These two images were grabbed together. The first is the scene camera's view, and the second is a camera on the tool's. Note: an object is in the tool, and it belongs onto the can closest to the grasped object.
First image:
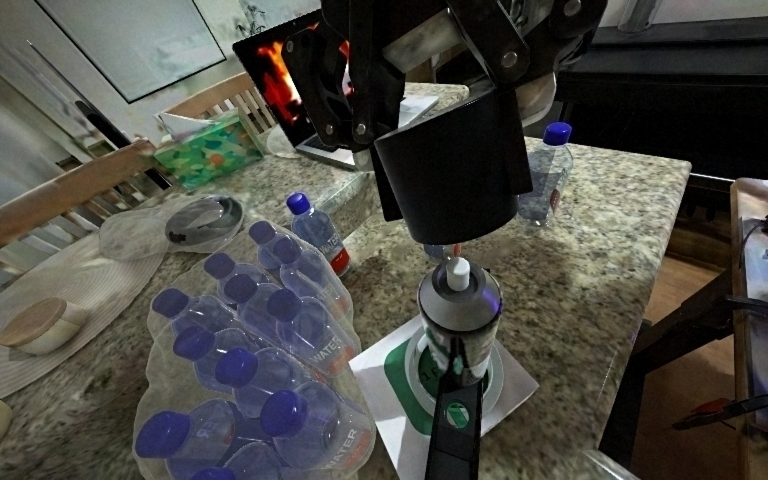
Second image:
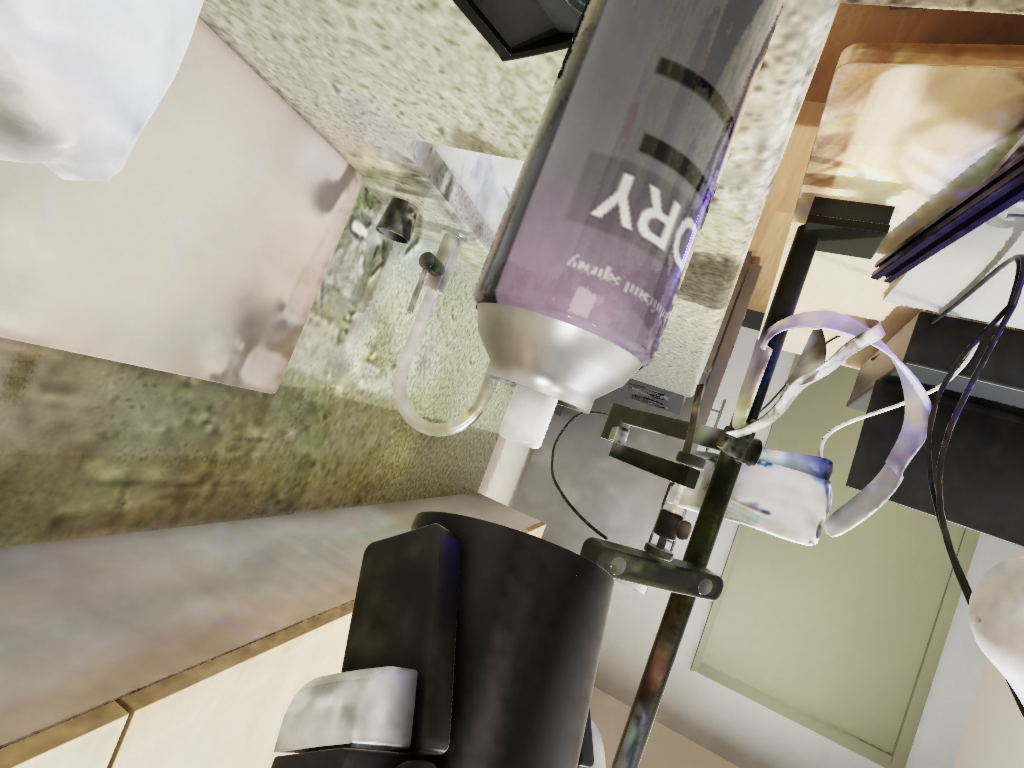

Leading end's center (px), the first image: (460,216)
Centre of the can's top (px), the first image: (457,265)
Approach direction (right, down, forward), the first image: [0.22, 0.65, 0.73]
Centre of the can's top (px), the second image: (518,442)
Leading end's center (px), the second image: (512,550)
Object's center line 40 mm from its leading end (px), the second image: (455,736)
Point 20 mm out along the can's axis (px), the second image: (491,513)
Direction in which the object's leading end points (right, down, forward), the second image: [0.30, -0.83, 0.46]
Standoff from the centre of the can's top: 25.5 mm
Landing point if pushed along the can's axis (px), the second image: (547,455)
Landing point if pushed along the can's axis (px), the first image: (460,249)
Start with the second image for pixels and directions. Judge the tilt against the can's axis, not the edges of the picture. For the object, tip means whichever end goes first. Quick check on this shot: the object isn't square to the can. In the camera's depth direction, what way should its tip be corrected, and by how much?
Toward the camera, 24°
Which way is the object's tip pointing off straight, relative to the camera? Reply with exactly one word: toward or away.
away
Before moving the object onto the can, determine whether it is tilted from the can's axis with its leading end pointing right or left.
Left
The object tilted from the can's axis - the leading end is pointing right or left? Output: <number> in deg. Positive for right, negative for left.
-3
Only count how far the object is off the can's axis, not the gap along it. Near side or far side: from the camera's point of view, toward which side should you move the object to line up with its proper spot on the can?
Far side
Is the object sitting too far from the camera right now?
No
